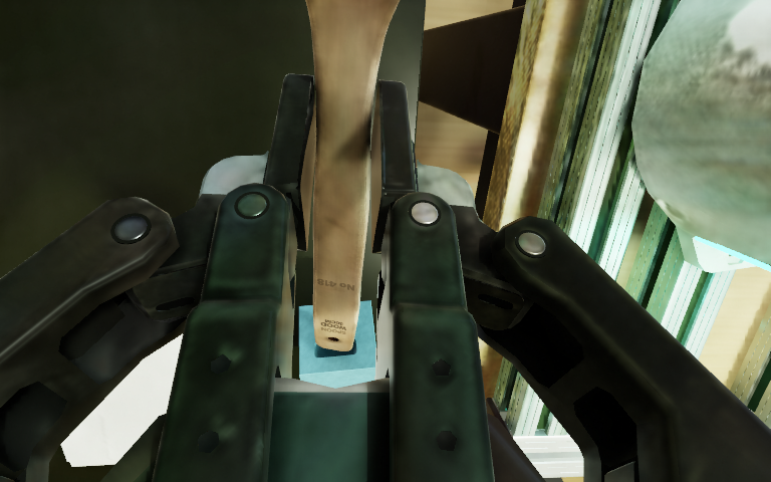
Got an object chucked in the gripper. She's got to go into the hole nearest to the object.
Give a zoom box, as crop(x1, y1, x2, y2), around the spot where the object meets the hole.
crop(250, 260, 400, 410)
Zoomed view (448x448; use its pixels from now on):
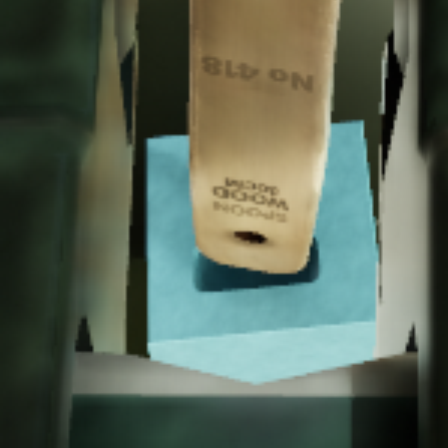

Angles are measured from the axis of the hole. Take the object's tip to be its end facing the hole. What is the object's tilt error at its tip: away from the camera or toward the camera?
The tip is off by 8° away from the camera.

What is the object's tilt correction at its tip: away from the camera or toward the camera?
The tip needs 8° toward the camera.

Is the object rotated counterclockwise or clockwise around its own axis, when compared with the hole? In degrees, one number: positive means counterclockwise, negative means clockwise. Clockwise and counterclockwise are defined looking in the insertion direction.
-15

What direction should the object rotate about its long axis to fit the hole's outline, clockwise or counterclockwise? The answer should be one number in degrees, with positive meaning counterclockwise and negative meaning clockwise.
15

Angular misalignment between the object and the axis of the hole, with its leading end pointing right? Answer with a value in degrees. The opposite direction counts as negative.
-2

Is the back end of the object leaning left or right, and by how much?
Right, 2°
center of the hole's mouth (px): [256, 263]
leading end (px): [253, 253]
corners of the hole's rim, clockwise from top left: [192, 244], [316, 233], [321, 282], [193, 294]
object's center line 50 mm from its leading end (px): [256, 159]
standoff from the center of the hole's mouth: 4.2 mm
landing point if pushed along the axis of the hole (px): [254, 262]
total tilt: 8°
